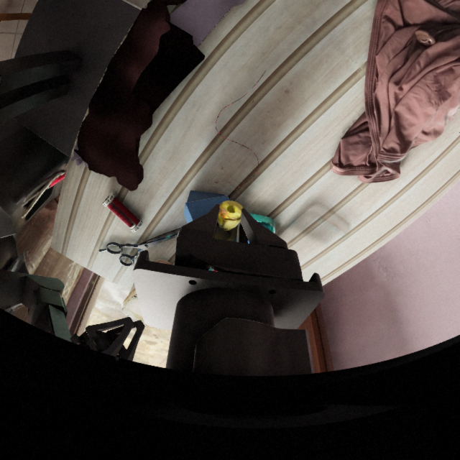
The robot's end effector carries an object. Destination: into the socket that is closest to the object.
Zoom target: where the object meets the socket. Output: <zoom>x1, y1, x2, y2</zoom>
<zoom>170, 180, 270, 280</zoom>
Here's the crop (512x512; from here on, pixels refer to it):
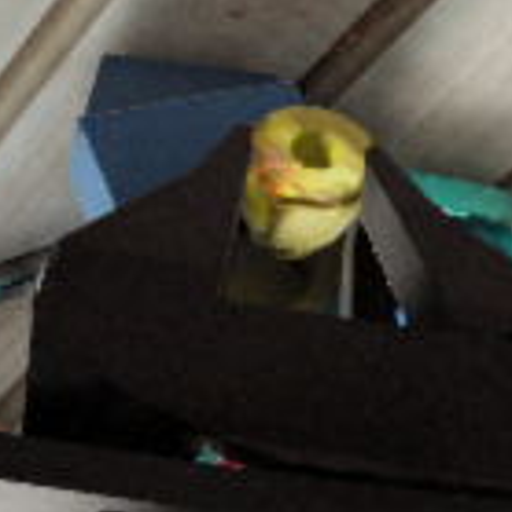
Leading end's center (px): [284, 230]
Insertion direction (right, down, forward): [-0.26, 0.55, 0.79]
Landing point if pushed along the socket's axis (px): [279, 242]
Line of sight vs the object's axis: 39°
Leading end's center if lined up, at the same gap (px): [256, 236]
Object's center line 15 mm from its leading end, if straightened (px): [306, 180]
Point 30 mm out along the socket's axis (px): [294, 145]
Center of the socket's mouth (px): [251, 248]

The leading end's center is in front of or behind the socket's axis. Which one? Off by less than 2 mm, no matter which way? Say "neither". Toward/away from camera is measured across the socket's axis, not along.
Behind

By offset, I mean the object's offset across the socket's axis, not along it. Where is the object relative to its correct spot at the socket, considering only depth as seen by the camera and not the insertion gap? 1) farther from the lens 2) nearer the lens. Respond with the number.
1
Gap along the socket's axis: 3.9 mm
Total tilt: 2°
